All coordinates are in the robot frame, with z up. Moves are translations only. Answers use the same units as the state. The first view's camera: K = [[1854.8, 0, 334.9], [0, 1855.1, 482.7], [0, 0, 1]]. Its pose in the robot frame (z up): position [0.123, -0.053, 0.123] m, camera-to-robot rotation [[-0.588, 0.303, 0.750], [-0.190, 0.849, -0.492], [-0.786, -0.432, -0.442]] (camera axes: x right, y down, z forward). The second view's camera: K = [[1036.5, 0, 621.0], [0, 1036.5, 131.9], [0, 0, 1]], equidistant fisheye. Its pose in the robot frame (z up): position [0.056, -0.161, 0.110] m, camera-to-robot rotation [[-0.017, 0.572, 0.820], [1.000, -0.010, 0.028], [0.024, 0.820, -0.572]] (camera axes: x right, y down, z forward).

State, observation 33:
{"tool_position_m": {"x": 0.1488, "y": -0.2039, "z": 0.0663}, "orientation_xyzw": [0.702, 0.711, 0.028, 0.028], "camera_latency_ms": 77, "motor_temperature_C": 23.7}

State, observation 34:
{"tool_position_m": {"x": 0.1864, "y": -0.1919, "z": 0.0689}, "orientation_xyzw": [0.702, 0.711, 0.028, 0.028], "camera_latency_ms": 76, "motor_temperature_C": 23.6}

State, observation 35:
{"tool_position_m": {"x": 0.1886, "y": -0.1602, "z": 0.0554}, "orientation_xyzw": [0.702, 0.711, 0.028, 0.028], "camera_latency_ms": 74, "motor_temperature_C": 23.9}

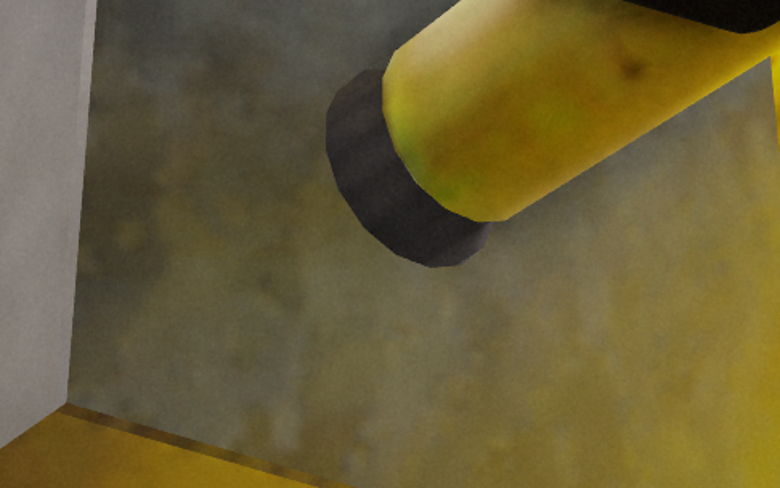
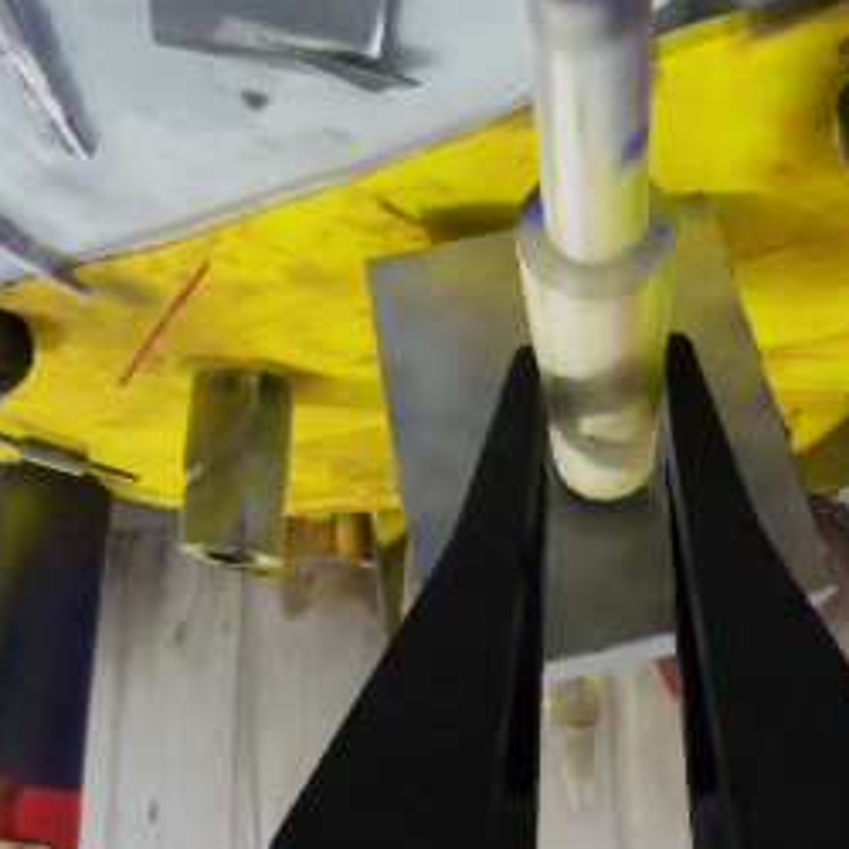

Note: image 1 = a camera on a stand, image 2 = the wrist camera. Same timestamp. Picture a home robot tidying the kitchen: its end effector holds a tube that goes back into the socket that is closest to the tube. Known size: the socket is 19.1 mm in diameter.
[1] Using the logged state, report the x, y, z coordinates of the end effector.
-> {"x": 0.1886, "y": -0.1602, "z": 0.0554}

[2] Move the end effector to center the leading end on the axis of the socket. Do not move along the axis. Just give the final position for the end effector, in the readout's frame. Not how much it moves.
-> {"x": 0.1886, "y": -0.1600, "z": 0.0552}

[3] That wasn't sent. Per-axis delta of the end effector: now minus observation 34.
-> {"x": 0.0022, "y": 0.0317, "z": -0.0135}
